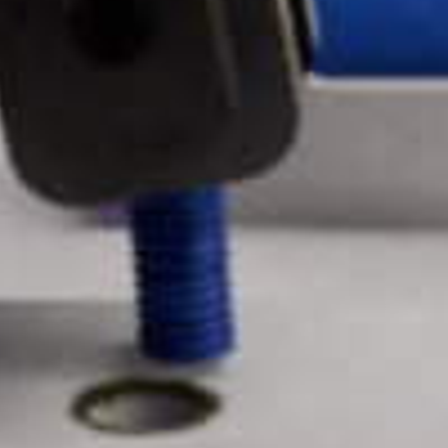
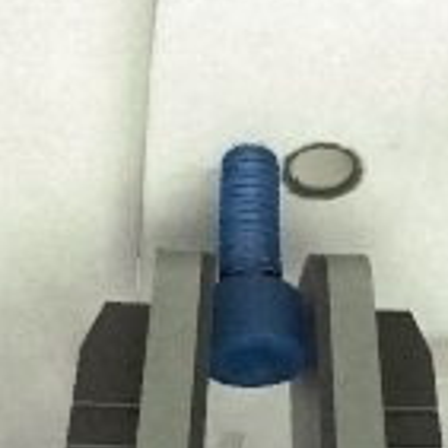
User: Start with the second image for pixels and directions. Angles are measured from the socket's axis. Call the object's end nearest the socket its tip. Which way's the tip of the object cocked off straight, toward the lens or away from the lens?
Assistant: Toward
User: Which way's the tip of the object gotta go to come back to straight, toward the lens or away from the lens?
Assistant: Away
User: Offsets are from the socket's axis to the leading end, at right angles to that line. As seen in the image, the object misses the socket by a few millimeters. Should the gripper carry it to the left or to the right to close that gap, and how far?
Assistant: To the right, 9.6 mm
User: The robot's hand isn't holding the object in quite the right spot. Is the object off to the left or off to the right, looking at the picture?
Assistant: It's off to the left.
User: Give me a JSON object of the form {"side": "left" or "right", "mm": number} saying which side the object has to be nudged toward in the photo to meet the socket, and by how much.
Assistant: {"side": "right", "mm": 9.6}
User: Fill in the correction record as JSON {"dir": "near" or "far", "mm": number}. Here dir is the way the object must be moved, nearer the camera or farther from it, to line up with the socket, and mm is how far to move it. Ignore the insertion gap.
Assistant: {"dir": "far", "mm": 3.7}
